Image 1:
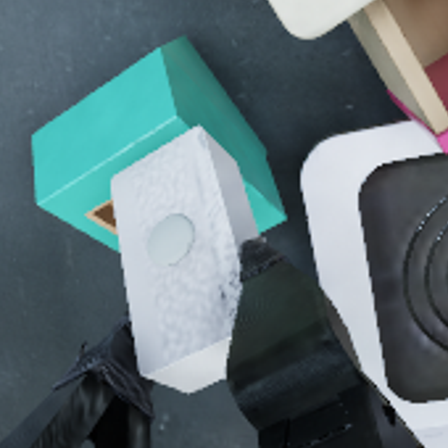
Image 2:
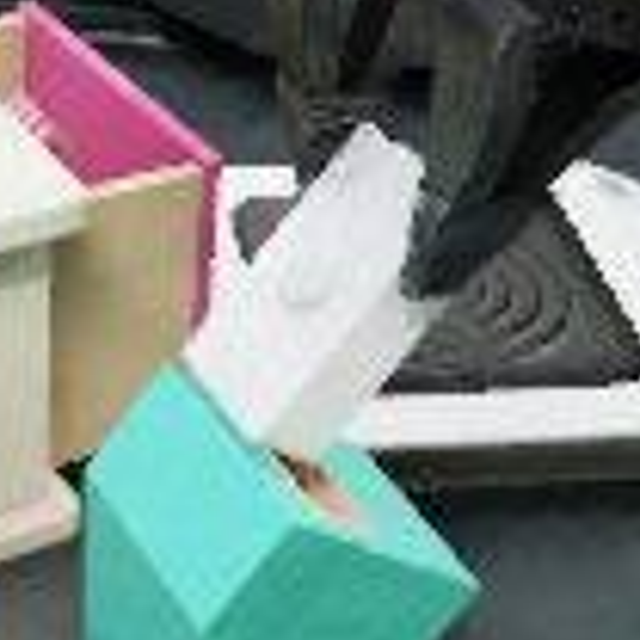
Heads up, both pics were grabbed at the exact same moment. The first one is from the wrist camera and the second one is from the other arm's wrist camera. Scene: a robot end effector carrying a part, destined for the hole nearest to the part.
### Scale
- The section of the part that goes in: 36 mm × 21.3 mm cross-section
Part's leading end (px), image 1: [173, 167]
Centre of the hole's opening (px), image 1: [153, 202]
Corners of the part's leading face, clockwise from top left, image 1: [109, 177], [200, 123], [234, 157], [149, 206]
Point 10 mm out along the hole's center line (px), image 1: [157, 225]
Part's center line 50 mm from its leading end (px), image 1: [202, 298]
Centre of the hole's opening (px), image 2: [305, 470]
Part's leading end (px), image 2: [244, 410]
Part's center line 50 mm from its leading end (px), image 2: [378, 246]
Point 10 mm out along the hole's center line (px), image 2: [332, 438]
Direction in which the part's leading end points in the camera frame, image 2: [-0.62, 0.75, 0.25]
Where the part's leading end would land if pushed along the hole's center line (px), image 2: [240, 415]
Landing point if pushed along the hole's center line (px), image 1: [172, 164]

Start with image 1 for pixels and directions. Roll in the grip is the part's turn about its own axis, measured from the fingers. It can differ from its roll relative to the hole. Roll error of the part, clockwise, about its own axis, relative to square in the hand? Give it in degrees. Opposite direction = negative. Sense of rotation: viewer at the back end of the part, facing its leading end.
0

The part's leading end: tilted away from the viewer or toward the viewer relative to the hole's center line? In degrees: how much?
Toward, 1 deg

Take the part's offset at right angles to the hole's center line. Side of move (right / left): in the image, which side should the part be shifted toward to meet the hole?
Left

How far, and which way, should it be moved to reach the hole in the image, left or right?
9.1 mm left

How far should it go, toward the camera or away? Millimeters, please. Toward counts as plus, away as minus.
-17.8 mm

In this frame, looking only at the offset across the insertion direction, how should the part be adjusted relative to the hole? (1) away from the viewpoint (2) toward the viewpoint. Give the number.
1
